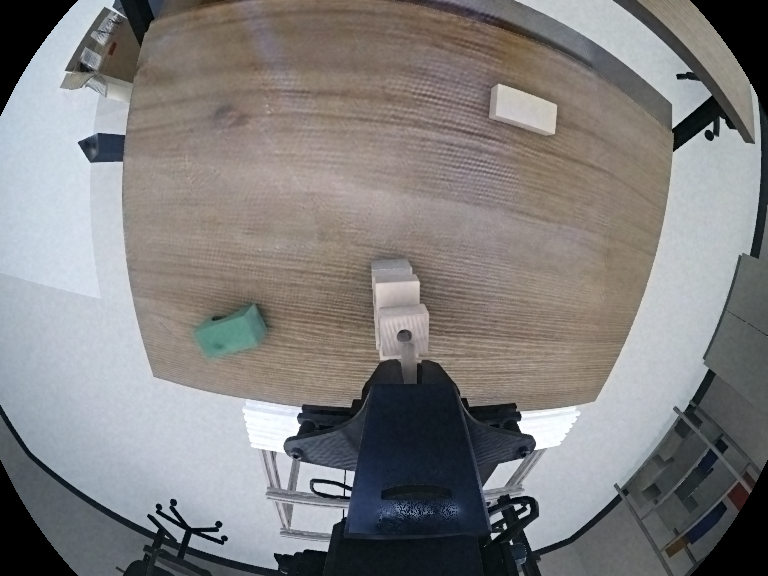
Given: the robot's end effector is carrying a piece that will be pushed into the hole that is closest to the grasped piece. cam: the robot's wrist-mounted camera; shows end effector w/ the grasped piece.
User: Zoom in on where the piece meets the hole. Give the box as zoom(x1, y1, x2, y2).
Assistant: zoom(350, 310, 450, 410)
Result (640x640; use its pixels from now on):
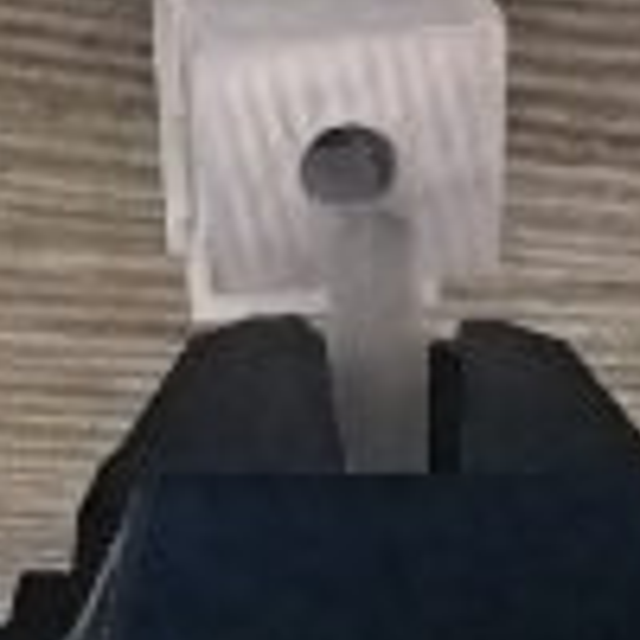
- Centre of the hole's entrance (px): [348, 169]
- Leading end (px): [373, 245]
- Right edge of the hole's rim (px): [396, 156]
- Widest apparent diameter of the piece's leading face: 91 px
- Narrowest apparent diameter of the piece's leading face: 75 px
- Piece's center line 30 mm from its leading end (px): [379, 432]
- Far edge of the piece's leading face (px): [383, 282]
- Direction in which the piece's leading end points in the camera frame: [0.06, -0.36, 0.93]
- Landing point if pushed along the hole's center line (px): [372, 239]
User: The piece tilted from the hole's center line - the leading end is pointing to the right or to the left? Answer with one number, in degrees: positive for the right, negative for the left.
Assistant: 7.1
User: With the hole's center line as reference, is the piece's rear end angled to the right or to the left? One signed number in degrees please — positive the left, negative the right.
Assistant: 7.1
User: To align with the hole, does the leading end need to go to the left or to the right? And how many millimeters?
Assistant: Left, 0.5 mm
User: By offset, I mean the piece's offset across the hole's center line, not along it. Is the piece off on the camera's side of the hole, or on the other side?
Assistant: the other side
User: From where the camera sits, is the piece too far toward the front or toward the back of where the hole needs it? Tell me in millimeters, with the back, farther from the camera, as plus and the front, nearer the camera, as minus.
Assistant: +8.8 mm
